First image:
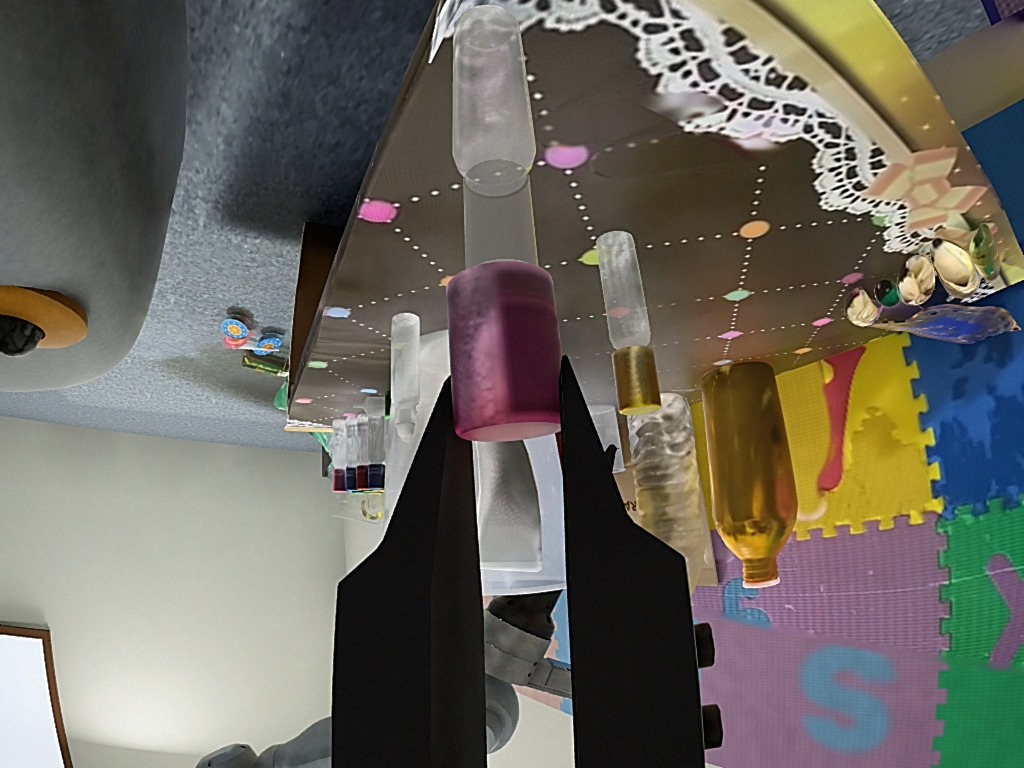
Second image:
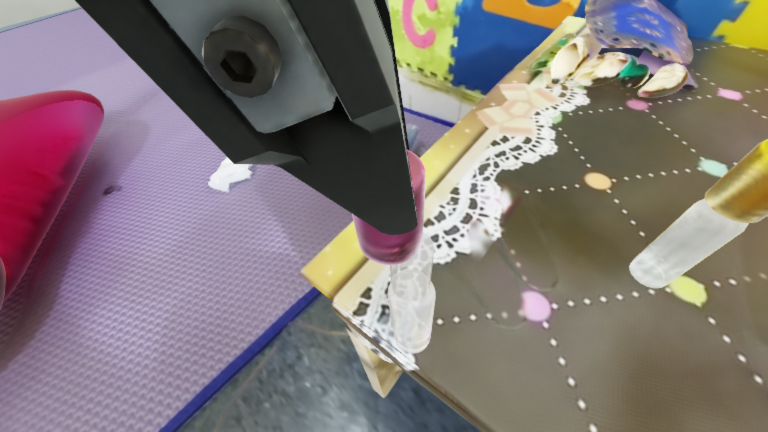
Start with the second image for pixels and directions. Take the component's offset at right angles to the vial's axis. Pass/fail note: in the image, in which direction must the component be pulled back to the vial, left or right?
Right

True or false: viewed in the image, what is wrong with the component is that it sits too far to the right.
False

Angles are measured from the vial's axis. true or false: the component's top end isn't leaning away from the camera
false

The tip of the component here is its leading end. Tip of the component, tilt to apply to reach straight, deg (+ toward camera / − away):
-1.6°

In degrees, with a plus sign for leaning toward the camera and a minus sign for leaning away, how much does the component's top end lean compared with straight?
-1.6°
